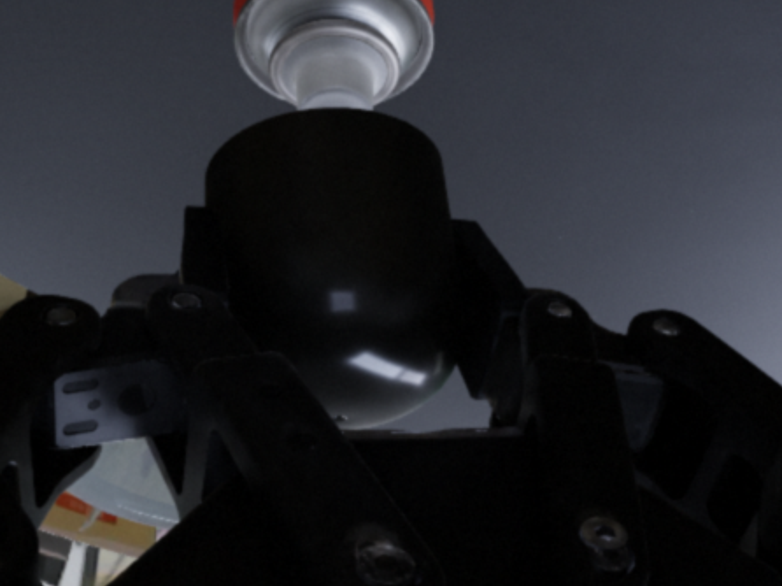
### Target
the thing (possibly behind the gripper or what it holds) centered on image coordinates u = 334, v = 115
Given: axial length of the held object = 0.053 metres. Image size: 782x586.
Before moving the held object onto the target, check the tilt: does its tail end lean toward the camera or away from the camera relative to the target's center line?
Away

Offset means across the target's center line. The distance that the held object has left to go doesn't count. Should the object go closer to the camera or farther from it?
Farther

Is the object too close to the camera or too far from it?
Too close

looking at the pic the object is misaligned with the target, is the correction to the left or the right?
to the right

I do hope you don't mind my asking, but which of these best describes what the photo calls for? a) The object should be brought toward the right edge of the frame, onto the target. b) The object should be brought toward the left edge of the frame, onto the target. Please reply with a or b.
a
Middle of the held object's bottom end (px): [324, 181]
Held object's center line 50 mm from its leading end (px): [337, 403]
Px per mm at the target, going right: 4.3
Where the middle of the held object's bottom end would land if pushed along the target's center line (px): [324, 111]
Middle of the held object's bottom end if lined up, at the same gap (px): [335, 185]
